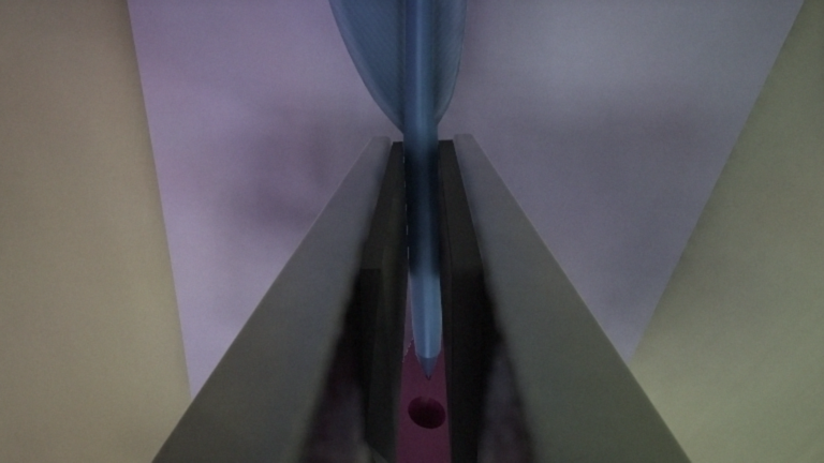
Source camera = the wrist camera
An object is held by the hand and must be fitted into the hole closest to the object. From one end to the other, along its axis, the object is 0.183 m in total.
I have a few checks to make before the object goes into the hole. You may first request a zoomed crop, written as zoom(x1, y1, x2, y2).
zoom(340, 270, 530, 460)
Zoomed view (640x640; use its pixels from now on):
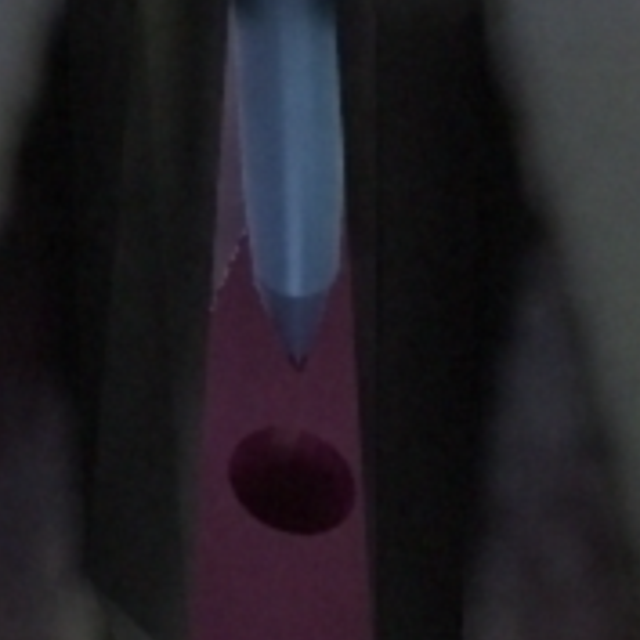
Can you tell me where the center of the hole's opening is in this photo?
(292, 479)
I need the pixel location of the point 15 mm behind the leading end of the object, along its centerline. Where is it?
(290, 197)
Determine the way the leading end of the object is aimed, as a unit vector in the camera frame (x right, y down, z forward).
[0.06, 0.91, 0.41]
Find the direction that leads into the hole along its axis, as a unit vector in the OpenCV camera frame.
[-0.21, 0.85, 0.48]
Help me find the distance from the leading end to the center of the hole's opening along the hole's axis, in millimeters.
3
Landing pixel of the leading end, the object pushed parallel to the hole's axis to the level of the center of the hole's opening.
(288, 402)
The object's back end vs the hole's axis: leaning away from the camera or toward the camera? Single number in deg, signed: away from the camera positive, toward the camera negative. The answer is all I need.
1
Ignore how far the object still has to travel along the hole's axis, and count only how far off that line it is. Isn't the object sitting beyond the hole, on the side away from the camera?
Yes
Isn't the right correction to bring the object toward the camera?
Yes
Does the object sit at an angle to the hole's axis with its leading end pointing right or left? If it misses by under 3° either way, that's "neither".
right
